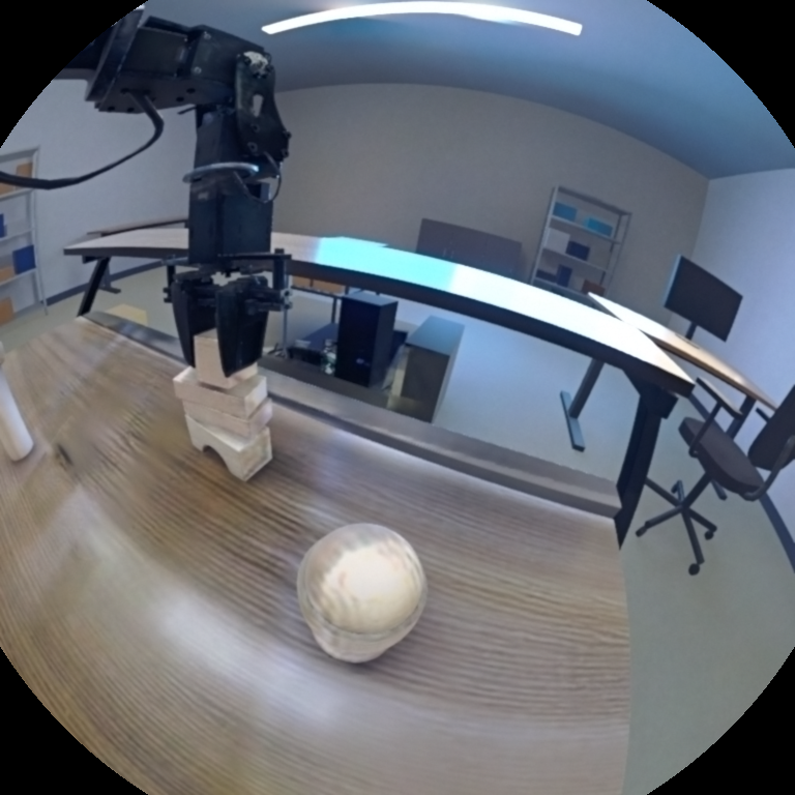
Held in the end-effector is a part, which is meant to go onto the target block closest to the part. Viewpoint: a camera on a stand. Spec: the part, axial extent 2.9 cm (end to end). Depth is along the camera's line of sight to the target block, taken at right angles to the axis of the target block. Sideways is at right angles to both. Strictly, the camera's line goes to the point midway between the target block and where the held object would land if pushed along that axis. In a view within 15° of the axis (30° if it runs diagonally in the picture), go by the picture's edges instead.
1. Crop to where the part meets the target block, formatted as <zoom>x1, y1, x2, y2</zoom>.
<zoom>160, 290, 340, 470</zoom>
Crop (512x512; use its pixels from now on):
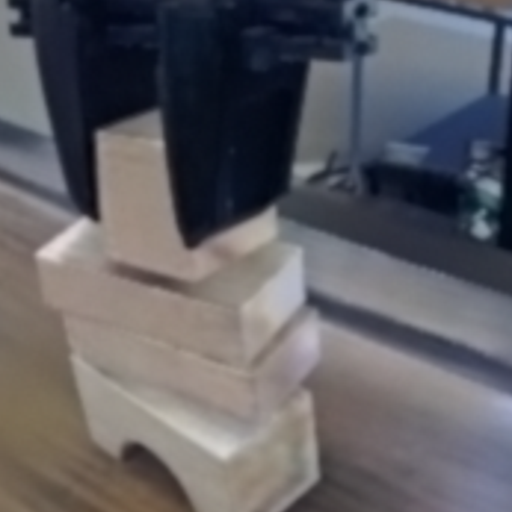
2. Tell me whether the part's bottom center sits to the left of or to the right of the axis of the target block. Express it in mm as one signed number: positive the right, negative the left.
6.4
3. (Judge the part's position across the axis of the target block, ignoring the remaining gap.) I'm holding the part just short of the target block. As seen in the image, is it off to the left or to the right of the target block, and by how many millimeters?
To the right, 6.4 mm
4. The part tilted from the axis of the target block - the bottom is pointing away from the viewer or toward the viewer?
Toward
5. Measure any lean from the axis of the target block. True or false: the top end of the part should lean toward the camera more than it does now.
True
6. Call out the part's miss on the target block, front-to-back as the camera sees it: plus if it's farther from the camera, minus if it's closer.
-8.3 mm
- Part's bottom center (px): (191,248)
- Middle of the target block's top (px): (164,249)
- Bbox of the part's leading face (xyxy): [105, 218, 278, 284]
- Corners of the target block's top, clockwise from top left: (33,253), (106,199), (303,246), (238,311)
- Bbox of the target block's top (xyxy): [33, 199, 303, 311]
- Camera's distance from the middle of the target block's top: 22.2 cm
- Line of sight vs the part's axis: 69 degrees
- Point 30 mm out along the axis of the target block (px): (151,129)
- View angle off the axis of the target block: 61 degrees
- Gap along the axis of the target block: 4.1 mm
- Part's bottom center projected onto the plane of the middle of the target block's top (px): (193,264)
